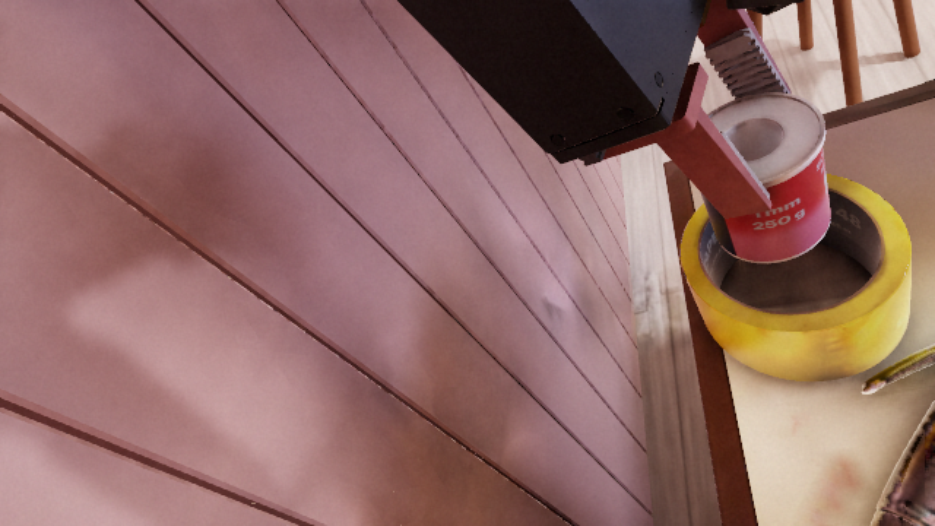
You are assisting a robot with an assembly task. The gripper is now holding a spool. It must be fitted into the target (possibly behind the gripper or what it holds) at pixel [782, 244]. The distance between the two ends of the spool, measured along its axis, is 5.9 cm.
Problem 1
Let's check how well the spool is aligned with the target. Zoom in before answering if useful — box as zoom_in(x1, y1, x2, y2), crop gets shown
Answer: zoom_in(565, 30, 935, 400)
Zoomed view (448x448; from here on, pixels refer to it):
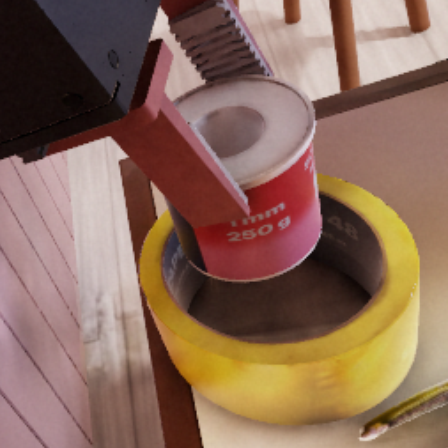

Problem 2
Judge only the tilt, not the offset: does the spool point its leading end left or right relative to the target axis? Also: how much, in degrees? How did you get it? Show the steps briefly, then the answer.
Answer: Leading end at [247, 230]
50 mm back along its center line: [227, 146]
If it were straight, that would be at [228, 144]
The difference has a component of 0.9 px left
At about 3.11 px/mm, that's 0.9 / 3.11 = 0.3 mm
Its back end leans asin(0.3 / 50) = 0° that way
So: 0°

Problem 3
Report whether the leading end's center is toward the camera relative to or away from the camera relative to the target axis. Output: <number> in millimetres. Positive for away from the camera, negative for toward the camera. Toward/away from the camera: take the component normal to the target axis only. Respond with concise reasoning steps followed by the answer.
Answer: Leading end at [247, 230], target at [263, 259]
Gap along the axis ≈ 7.4 mm
Pushed straight in, it lands at [250, 241]
Its miss has a component of 19.5 px away from the camera
Scale that way ≈ 1.9 px/mm
Offset = 19.5 / 1.9 = 10.3 mm
So: 10.3

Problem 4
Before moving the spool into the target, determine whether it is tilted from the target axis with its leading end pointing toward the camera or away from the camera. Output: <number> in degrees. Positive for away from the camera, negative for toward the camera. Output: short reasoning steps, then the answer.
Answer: If it were straight, the spool would be seen about 40° from end-on
It's seen about 39° from end-on
Its back end leans 40 - 39 = 1° toward the camera, so its leading end points away from the camera
So: 1

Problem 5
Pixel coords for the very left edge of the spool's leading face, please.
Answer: [181, 244]

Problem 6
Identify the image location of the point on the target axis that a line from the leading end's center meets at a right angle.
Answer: [260, 248]
